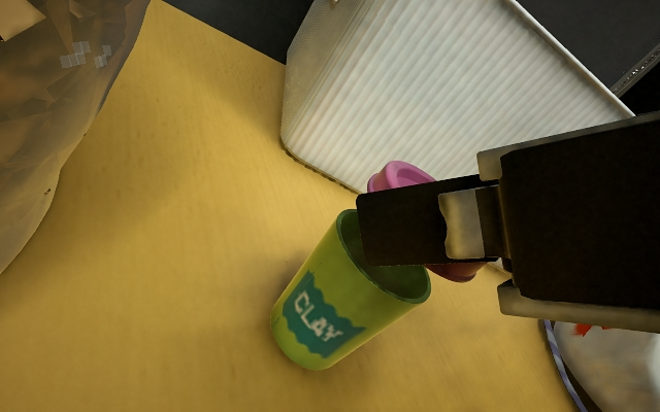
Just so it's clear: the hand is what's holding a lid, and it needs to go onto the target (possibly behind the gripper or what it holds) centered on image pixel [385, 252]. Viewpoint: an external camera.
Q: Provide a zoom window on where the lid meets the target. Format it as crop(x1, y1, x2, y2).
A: crop(260, 130, 490, 360)
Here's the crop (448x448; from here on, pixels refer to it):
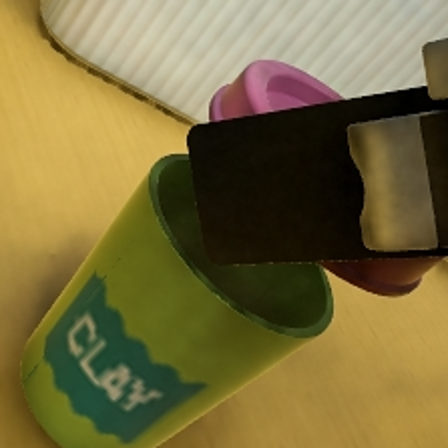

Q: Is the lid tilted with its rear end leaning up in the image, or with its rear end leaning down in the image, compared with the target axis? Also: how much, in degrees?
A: 1° down
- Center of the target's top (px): [244, 237]
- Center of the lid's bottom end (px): [314, 184]
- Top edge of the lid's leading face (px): [220, 90]
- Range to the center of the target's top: 14.8 cm
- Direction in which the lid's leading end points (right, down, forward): [-0.57, 0.67, 0.47]
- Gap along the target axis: 17.5 mm
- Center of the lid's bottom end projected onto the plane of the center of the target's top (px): [253, 244]
